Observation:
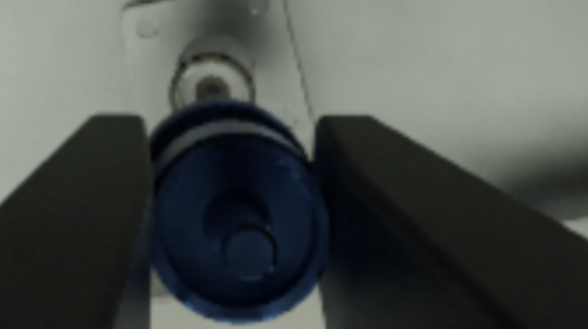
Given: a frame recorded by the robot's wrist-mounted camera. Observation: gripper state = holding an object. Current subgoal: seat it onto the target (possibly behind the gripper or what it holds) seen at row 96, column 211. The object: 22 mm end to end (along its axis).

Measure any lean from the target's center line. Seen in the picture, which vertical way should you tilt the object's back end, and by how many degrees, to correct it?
Down, 3°

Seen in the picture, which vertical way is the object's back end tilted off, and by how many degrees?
Up, 3°

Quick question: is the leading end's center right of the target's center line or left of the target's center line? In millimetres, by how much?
right, 1.3 mm

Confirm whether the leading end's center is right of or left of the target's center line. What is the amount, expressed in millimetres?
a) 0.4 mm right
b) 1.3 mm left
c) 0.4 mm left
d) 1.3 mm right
d

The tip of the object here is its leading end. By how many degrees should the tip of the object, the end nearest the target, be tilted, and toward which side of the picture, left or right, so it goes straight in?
6° to the right

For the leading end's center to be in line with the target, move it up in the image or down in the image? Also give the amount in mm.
up, 3.5 mm

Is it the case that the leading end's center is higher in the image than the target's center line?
no

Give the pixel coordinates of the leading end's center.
(221, 187)

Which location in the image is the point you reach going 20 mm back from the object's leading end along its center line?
(246, 245)

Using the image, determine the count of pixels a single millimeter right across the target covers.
10.4

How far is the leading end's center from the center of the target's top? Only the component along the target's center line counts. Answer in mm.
Can't tell exactly when looking along the axis: about 13 to 27 mm. A look from the side would settle it.

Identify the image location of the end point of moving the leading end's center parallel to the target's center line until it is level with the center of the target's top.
(225, 133)
